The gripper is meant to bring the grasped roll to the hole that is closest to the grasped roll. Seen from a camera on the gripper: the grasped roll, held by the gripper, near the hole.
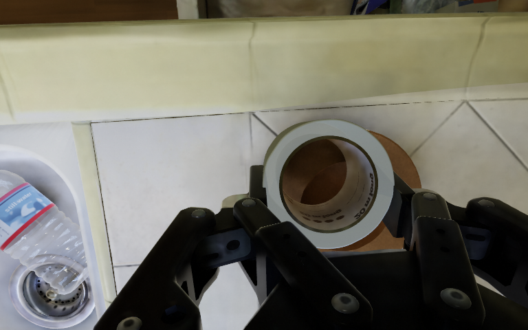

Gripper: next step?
Swing the grasped roll's tail end 5° to the right and 7° toward the bottom of the picture, pivoting on its leading end. Move the grasped roll 23.5 mm to the right and 25.0 mm toward the bottom of the picture. Then slide it straight in.
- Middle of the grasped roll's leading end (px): (312, 171)
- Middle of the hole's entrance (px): (346, 207)
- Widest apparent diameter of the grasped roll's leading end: 100 px
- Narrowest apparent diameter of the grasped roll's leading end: 97 px
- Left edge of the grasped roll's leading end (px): (262, 171)
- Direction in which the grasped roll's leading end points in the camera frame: [0.00, -0.11, 0.99]
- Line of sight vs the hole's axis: 28°
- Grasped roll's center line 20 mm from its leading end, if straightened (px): (320, 180)
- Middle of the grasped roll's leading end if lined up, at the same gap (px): (349, 210)
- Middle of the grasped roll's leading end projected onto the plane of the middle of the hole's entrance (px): (310, 168)
